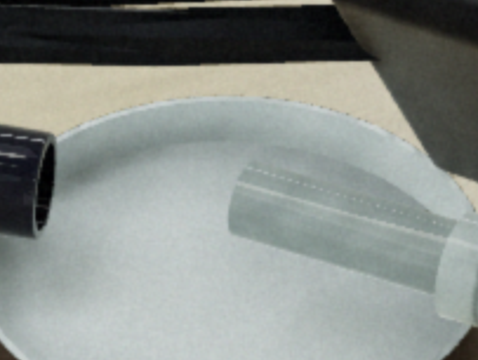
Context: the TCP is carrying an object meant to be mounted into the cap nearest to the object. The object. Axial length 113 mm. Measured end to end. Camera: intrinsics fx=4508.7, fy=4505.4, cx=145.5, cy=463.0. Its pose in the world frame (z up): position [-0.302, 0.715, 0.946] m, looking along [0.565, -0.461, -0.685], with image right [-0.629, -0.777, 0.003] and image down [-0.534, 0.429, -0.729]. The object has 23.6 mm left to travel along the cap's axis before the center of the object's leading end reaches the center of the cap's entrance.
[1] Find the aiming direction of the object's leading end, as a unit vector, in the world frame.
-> [0.91, 0.41, -0.03]
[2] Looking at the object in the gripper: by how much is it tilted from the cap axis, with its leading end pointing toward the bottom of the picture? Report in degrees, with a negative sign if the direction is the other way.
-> -8
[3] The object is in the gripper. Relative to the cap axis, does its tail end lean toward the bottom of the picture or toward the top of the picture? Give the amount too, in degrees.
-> 8 degrees down
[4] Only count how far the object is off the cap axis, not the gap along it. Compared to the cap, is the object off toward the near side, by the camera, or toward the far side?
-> Toward the near side, 2.7 mm.
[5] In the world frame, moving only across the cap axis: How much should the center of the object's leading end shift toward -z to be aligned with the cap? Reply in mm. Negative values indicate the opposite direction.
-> 3.2
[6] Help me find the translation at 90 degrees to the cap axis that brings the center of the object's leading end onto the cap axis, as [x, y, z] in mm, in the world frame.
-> [0.5, -0.6, -3.2]
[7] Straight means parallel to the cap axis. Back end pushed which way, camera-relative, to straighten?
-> Away from the camera.
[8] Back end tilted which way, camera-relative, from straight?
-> Toward the camera.
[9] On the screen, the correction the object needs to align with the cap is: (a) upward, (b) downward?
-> (b) downward
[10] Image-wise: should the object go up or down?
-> Down
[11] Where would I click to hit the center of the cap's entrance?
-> (45, 186)
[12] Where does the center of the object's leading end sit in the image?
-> (245, 198)
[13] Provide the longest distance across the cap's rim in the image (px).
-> 88
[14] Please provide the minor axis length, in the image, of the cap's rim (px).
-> 15
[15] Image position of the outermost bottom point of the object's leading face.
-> (234, 236)
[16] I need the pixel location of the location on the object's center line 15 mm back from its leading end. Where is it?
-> (364, 234)
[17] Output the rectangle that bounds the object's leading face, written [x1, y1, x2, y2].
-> [227, 161, 262, 236]
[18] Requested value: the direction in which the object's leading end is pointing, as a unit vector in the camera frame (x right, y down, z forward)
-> [-0.89, -0.29, 0.35]
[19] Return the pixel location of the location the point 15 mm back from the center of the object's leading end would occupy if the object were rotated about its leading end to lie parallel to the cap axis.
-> (374, 217)
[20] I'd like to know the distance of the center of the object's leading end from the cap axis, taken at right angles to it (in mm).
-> 3.3
